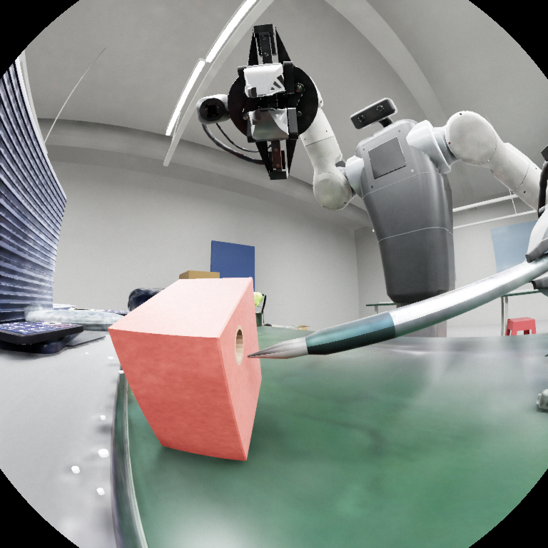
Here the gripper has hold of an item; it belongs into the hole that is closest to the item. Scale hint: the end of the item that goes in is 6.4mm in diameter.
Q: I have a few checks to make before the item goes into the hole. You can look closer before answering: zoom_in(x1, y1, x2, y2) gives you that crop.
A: zoom_in(180, 290, 300, 410)
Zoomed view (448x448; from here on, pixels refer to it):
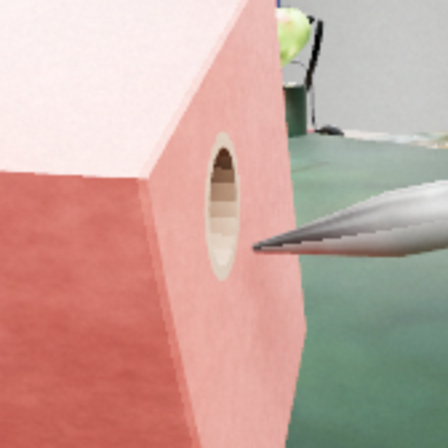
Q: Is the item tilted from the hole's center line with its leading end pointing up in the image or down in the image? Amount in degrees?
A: Down, 10 degrees
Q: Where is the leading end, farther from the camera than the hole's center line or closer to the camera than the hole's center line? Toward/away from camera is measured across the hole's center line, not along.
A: Farther
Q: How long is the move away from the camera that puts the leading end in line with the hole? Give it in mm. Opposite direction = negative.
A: -8.4
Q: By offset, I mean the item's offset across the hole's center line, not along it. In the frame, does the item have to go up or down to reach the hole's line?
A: It has to go up in the frame.
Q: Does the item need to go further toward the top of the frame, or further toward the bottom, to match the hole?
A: Further toward the top
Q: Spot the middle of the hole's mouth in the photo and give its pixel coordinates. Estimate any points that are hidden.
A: (223, 206)
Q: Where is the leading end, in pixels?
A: (253, 248)
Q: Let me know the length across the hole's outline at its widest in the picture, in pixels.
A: 118 px
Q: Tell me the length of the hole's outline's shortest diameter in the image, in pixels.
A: 28 px
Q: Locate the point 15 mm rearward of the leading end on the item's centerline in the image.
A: (399, 223)
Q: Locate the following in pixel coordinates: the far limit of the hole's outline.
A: (236, 207)
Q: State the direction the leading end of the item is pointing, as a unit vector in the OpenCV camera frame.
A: [-0.97, 0.22, 0.11]
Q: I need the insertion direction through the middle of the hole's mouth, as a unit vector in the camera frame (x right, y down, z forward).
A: [-1.00, 0.03, 0.08]
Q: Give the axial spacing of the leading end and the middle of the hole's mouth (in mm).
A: 1.1 mm
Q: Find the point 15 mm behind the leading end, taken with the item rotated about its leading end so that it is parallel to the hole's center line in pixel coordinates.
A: (403, 249)
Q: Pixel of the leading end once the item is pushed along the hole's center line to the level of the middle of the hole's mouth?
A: (242, 248)
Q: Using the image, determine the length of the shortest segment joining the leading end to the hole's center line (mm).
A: 9.3 mm
